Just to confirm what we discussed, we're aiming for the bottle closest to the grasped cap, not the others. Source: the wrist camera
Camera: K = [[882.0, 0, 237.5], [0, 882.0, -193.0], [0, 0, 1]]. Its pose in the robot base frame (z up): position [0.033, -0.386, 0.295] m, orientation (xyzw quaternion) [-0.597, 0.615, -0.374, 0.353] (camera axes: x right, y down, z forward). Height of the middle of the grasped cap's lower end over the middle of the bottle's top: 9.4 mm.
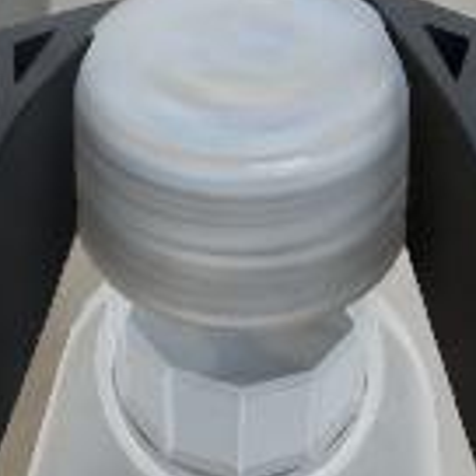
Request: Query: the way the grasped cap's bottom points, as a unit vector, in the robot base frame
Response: [-0.15, -0.01, -0.99]

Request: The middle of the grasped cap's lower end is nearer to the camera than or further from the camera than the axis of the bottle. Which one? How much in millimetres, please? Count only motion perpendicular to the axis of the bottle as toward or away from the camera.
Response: 1.9 mm further

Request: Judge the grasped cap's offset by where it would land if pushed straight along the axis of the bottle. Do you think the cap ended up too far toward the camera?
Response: No

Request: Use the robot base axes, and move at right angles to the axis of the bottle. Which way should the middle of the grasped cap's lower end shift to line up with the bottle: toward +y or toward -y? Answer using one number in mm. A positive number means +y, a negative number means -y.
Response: 0.0

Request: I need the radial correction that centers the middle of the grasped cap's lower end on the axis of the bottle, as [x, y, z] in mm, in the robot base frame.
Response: [-1.9, 0.0, 0.0]

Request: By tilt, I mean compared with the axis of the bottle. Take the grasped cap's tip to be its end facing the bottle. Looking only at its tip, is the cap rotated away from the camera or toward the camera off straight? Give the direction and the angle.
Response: Toward the camera, 9°

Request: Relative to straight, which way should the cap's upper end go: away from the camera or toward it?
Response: Its upper end should go toward the camera.
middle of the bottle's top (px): (242, 252)
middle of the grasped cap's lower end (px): (243, 189)
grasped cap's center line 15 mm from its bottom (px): (242, 88)
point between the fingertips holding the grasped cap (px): (242, 26)
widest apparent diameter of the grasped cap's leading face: 338 px
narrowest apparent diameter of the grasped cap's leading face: 253 px
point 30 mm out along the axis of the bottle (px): (247, 78)
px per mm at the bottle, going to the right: 7.9
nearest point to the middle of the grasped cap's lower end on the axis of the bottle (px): (244, 202)
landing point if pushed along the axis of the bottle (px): (241, 239)
